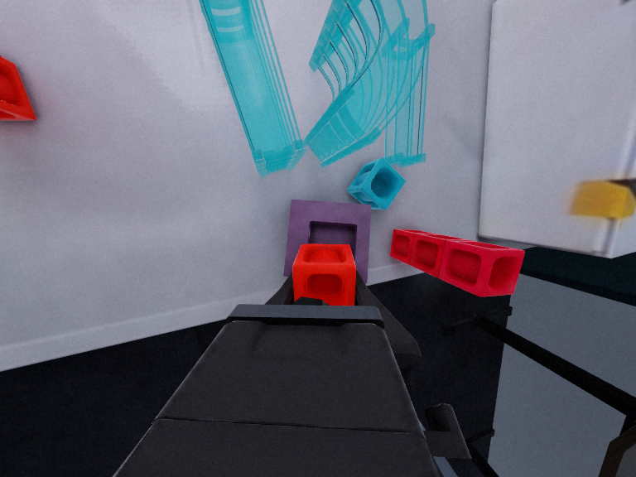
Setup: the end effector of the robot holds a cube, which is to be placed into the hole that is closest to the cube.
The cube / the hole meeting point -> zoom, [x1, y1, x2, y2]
[220, 190, 380, 350]
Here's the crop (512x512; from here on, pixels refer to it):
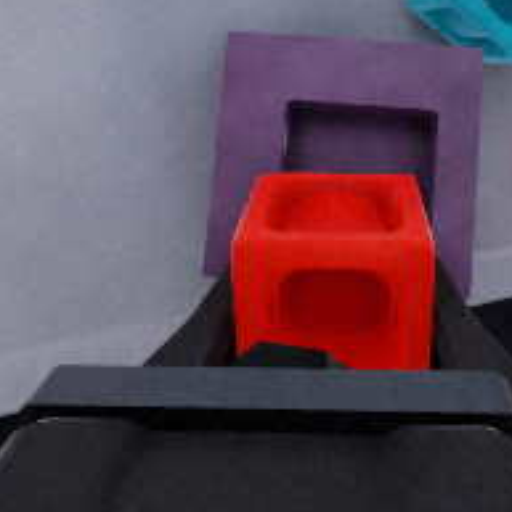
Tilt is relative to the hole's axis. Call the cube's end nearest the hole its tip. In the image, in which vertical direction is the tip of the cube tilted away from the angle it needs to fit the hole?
Up
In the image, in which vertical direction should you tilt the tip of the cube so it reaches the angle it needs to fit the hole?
Down
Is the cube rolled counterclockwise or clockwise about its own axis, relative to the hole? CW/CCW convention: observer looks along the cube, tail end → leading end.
counterclockwise
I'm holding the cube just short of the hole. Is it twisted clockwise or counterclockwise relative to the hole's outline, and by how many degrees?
Counterclockwise, 4 degrees.
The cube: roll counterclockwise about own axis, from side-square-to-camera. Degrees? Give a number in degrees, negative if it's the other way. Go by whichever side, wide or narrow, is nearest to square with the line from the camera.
3
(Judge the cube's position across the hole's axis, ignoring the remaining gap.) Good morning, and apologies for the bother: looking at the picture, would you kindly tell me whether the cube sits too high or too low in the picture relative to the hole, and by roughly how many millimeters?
Too low, by 19.0 mm
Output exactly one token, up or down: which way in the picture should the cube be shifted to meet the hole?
up
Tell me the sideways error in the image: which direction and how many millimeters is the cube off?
Left, 6.2 mm
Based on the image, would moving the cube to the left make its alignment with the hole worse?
Yes
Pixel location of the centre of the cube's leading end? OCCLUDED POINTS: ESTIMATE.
(336, 241)
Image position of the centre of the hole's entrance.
(356, 180)
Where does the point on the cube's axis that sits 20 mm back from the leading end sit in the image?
(334, 277)
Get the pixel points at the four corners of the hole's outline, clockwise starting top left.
(286, 99), (439, 110), (429, 265), (272, 251)
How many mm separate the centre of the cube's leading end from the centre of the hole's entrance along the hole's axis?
Can't tell exactly from nearly end-on: about 0 to 19 mm. A look from the side would help.
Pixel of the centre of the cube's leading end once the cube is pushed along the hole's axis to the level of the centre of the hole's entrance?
(336, 240)
